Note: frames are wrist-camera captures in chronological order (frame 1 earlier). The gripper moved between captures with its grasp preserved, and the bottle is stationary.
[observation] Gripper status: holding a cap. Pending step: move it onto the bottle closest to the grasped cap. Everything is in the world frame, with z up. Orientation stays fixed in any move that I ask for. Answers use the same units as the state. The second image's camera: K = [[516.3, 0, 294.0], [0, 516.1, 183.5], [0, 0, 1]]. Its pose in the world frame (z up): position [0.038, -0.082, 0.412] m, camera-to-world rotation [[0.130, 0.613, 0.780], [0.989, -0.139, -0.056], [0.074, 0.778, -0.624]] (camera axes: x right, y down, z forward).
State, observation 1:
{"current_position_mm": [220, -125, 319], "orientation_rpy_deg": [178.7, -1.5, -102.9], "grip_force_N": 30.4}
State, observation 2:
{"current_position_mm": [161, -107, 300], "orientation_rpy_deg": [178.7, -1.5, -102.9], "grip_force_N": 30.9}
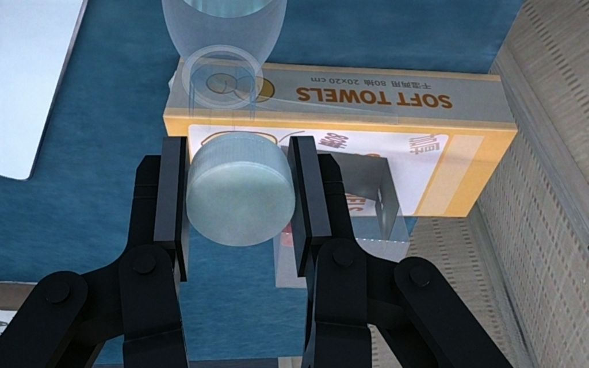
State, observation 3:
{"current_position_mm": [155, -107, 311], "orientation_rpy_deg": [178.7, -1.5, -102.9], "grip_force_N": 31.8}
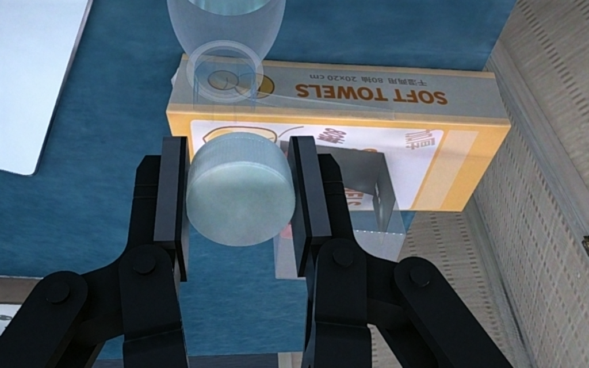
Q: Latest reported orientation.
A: [178.7, -1.5, -102.9]
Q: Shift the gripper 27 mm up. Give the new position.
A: [155, -107, 338]
